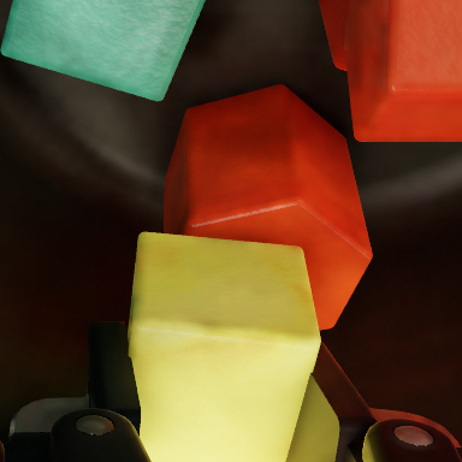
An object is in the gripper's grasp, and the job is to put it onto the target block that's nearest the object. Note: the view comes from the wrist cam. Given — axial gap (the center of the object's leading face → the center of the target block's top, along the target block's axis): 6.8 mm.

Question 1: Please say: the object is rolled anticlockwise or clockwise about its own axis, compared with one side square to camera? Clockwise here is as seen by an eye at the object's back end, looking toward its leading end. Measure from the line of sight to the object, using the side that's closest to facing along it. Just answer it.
Clockwise
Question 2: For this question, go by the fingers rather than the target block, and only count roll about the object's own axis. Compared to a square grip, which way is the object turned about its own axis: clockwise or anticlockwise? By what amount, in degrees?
0°
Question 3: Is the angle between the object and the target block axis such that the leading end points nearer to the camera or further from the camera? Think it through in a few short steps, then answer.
If it were straight, the object would be seen about 46° from end-on
It's seen about 37° from end-on
Its back end leans 46 - 37 = 9° nearer to the camera, so its leading end points further from the camera
=> Further
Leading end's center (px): (208, 305)
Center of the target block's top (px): (264, 279)
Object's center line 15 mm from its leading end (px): (210, 355)
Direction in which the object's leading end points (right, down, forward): [0.10, -0.58, 0.81]
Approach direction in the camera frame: [0.09, -0.69, 0.71]
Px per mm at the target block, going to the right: 5.1
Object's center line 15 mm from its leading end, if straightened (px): (210, 364)
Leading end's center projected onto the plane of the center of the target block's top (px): (207, 281)
